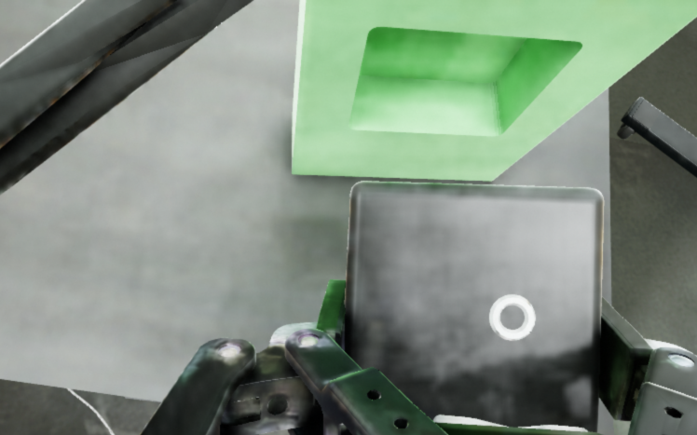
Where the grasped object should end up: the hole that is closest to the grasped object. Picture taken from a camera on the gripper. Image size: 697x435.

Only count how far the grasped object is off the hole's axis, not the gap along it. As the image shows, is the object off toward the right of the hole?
Yes

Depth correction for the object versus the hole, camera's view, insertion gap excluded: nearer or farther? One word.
farther

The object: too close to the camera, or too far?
Too close

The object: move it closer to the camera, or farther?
Farther

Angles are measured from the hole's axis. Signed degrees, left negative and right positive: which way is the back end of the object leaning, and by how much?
-6°

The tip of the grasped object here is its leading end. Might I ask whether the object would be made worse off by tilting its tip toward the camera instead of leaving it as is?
Yes

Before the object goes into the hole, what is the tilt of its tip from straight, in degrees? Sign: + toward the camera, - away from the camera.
+11°
